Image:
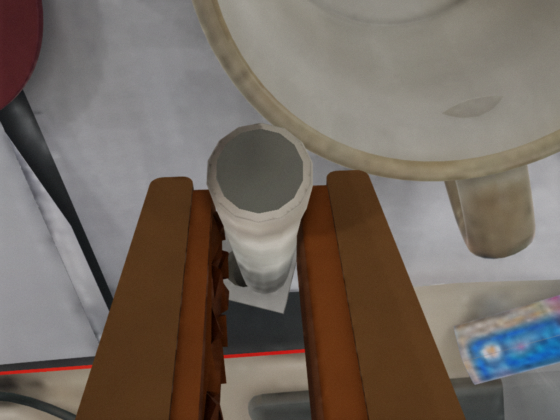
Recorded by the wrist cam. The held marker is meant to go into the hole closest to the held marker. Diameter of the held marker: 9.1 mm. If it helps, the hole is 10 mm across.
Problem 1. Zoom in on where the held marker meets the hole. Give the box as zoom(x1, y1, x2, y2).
zoom(150, 210, 310, 370)
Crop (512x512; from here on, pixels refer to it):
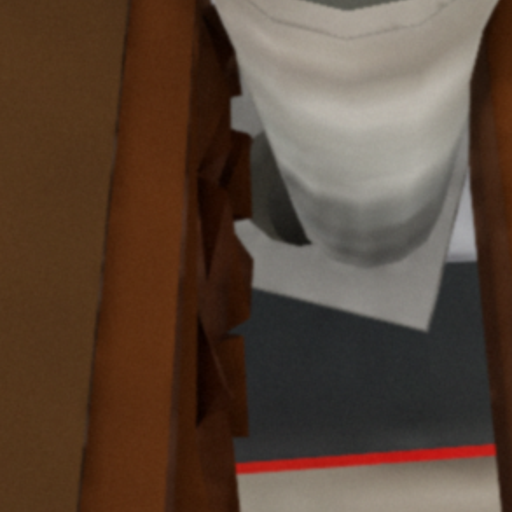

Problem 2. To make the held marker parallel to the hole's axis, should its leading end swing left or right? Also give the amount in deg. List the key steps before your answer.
Leading end at (368, 194)
30 mm back along its center line: (364, 109)
If it were straight, that would be at (365, 161)
The difference has a component of 1.5 px left
At about 22.55 px/mm, that's 1.5 / 22.55 = 0.1 mm
Its tail end leans asin(0.1 / 30) = 0° that way
=> 0 degrees

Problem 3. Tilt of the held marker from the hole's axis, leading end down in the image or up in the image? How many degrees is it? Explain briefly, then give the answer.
Leading end at (368, 194)
30 mm back along its center line: (364, 109)
If it were straight, that would be at (365, 161)
The difference has a component of 52.1 px up in the image
At about 22.53 px/mm, that's 52.1 / 22.53 = 2.3 mm
Its tail end leans asin(2.3 / 30) = 4° that way, so its leading end points down in the image
=> 4 degrees down

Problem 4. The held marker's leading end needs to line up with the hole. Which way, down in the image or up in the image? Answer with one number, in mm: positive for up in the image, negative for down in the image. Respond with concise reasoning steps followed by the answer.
Leading end at (368, 194), hole at (301, 180)
Gap along the axis ≈ 30.0 mm
Pushed straight in, it lands at (370, 214)
Its miss has a component of 33.4 px down in the image
Scale that way ≈ 13.06 px/mm
Offset = 33.4 / 13.06 = 2.6 mm
=> 2.6
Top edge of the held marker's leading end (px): (369, 120)
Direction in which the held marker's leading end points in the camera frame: [-0.02, 0.23, 0.97]
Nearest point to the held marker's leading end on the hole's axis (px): (281, 152)
